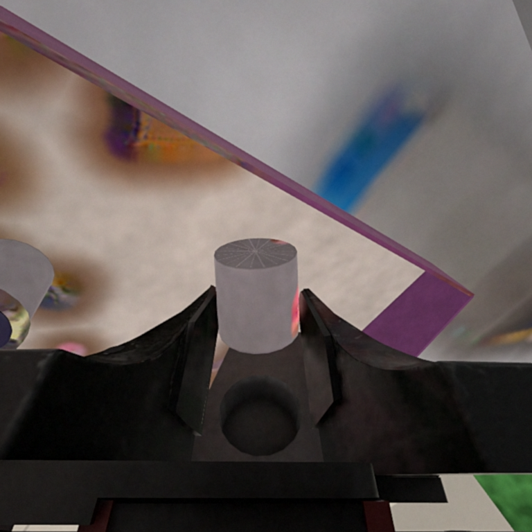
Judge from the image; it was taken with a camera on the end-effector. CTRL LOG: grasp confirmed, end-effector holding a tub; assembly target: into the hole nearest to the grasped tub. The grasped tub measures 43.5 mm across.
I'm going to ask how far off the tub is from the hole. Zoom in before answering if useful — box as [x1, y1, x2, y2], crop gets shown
[110, 200, 420, 510]
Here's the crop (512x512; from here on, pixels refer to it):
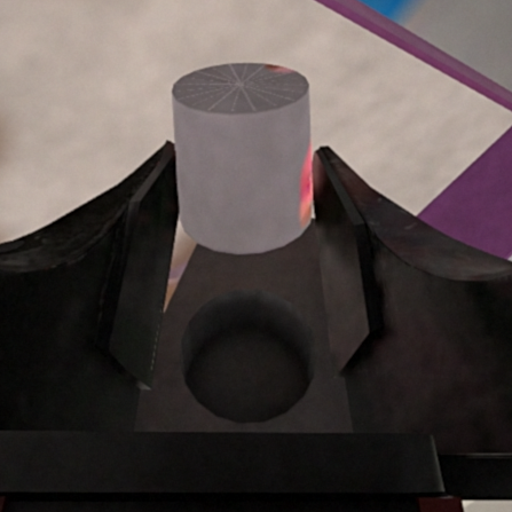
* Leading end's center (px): x=246, y=208
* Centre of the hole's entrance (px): x=248, y=347
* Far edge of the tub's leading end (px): x=247, y=172
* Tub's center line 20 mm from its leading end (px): x=243, y=155
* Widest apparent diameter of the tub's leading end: 134 px
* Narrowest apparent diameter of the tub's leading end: 81 px
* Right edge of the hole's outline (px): x=316, y=348
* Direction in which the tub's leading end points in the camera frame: [0.03, 0.91, 0.41]

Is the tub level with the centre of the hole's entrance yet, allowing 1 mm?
No
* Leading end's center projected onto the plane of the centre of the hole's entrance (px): x=244, y=308

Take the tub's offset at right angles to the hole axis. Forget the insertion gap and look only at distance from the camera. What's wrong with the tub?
Too far from the camera.

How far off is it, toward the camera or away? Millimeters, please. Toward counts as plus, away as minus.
-16.0 mm

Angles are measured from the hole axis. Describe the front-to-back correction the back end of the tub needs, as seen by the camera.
Leaning toward the camera

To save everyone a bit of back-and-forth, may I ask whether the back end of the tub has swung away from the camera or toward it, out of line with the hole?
Away
